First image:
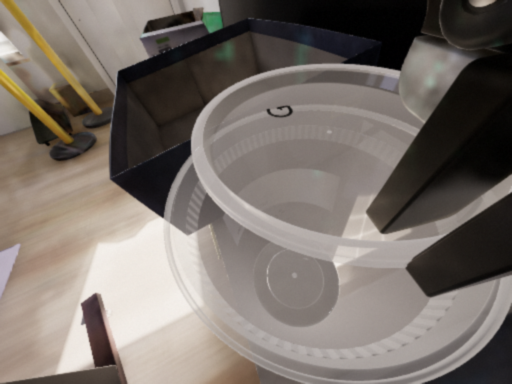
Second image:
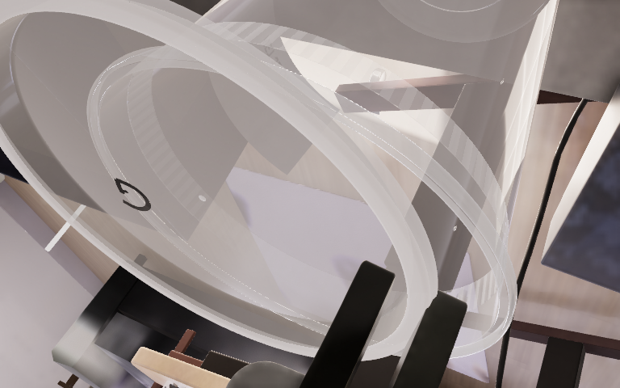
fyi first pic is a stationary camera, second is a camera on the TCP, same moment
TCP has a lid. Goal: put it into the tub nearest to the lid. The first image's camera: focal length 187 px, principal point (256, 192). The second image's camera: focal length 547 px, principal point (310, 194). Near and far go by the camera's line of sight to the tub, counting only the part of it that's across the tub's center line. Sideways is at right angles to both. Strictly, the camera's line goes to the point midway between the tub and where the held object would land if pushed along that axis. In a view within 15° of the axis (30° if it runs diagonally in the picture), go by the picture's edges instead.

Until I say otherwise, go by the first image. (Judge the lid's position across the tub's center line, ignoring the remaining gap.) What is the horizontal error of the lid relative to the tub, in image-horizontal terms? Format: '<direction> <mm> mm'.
right 5 mm

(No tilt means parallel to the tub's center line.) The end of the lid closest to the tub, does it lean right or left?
It leans left.

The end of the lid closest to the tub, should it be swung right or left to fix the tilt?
It should be swung right.

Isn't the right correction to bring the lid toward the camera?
Yes

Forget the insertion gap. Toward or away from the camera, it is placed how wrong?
Too far away from the camera

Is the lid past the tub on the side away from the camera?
Yes
